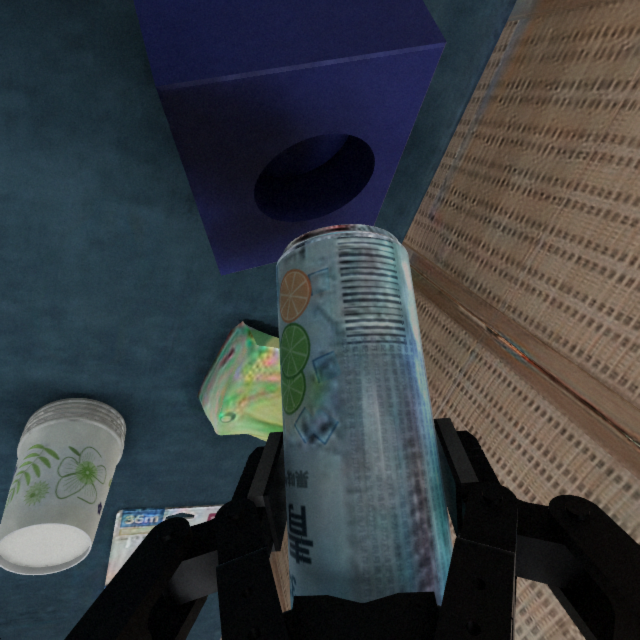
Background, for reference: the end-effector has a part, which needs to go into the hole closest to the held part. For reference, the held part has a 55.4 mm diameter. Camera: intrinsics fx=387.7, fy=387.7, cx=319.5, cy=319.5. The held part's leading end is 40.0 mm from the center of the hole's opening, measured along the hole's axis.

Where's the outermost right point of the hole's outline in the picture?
(374, 158)
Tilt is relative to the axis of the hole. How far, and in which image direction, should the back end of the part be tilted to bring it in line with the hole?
14° to the right
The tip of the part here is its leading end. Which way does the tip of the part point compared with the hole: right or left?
Right
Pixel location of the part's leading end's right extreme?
(399, 244)
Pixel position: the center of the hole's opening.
(315, 183)
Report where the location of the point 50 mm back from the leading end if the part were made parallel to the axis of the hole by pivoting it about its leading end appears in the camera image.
(382, 363)
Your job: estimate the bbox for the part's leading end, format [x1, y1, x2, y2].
[282, 222, 399, 277]
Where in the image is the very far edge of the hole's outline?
(327, 214)
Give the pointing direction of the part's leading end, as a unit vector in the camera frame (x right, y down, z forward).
[-0.07, -0.95, 0.29]
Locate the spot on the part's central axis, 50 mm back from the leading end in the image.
(351, 370)
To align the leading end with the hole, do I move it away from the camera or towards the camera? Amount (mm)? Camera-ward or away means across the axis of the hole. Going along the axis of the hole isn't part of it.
Away, 4 mm
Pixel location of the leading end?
(340, 254)
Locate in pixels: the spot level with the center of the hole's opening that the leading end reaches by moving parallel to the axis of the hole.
(312, 179)
